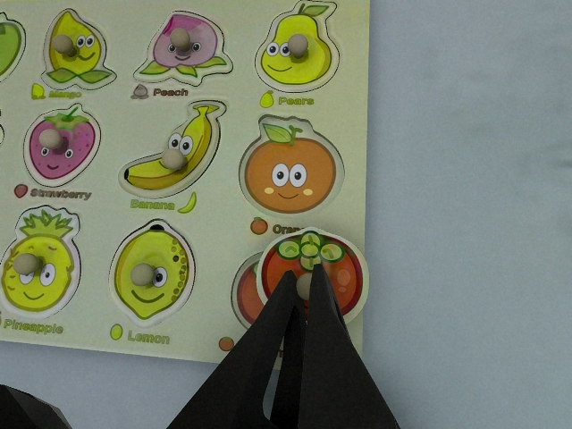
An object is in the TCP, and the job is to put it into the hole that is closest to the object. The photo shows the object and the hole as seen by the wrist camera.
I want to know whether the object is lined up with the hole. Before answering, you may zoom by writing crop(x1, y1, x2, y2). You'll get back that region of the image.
crop(160, 109, 480, 429)
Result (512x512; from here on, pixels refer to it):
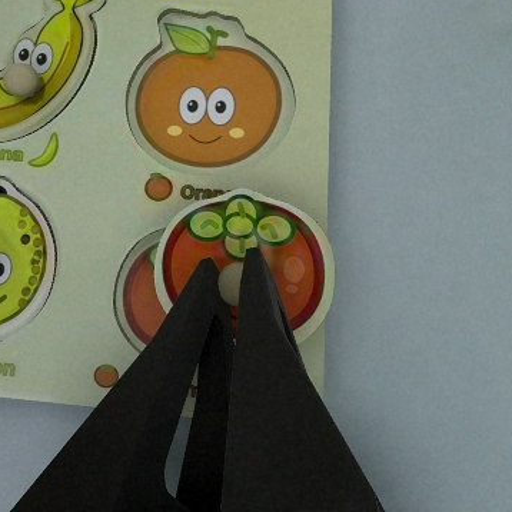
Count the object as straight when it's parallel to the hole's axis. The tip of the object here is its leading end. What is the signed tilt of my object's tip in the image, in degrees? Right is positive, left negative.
11.3°
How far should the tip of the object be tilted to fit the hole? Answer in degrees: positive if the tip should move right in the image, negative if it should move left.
-11.3°
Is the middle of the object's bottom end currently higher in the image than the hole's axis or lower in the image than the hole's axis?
higher
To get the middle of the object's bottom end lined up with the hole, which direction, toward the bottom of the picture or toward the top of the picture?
down
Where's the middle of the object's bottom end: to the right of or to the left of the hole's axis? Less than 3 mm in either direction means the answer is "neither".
right
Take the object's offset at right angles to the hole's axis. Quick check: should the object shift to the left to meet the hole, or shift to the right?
It should shift to the left.
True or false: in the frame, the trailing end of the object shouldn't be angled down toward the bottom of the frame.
True
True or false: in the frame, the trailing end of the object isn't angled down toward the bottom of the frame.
False
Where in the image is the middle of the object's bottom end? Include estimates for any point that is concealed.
x=242, y=269
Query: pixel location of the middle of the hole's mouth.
x=196, y=296
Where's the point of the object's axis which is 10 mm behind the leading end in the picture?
x=234, y=273
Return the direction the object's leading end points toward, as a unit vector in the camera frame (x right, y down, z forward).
[0.30, 0.07, 0.95]
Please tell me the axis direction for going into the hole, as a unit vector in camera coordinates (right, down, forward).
[0.10, 0.19, 0.98]
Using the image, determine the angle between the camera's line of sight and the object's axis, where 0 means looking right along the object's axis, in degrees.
14.4
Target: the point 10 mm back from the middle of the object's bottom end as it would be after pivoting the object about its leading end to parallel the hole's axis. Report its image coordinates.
x=241, y=269
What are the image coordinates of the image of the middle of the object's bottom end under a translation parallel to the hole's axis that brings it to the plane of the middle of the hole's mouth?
x=243, y=268
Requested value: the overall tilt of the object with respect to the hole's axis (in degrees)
12.8
